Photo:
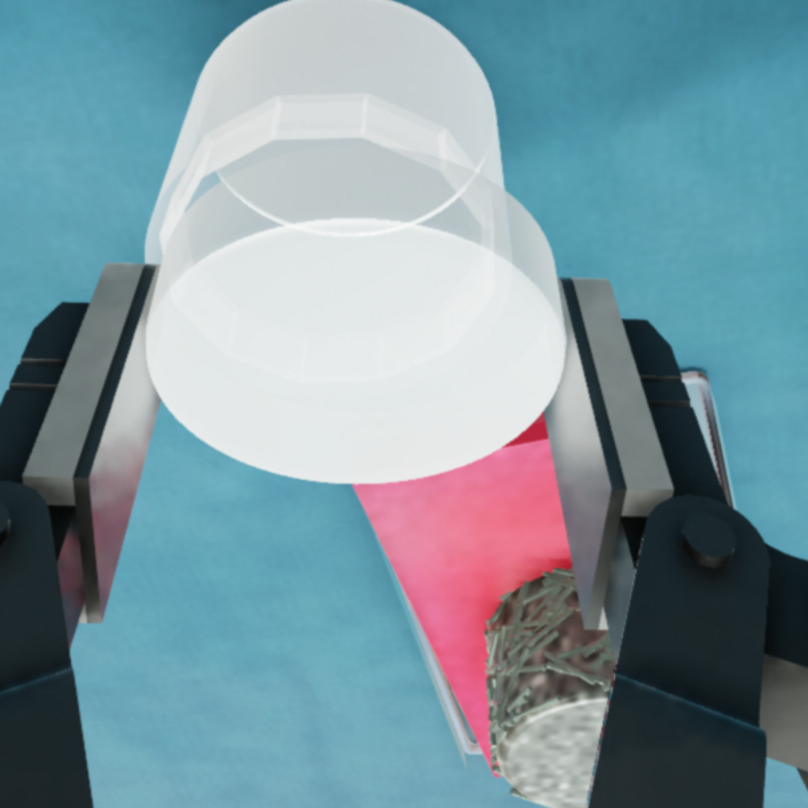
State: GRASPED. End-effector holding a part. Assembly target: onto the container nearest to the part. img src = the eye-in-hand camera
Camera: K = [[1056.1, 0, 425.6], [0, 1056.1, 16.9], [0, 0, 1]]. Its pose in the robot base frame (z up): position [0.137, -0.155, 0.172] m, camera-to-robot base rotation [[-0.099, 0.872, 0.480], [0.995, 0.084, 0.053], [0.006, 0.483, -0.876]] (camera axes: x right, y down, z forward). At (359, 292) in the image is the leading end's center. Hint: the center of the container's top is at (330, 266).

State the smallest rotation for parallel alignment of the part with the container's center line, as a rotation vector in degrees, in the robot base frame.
[1, -6, 0]

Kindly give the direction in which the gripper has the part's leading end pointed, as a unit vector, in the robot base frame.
[-0.10, -0.02, -0.99]

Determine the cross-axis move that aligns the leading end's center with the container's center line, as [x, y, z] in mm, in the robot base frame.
[-0.1, -4.3, 0.0]

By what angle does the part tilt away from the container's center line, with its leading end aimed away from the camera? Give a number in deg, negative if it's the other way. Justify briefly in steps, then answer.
Leading end at (359, 292)
10 mm back along its center line: (357, 353)
If it were straight, that would be at (356, 347)
The difference has a component of 5.7 px away from the camera
At about 5.59 px/mm, that's 5.7 / 5.59 = 1.0 mm
Its back end leans asin(1.0 / 10) = 6° that way, so its leading end points toward the camera
Final answer: -6
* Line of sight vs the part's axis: 49 degrees
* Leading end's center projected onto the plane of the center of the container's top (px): (361, 268)
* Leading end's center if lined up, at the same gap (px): (328, 290)
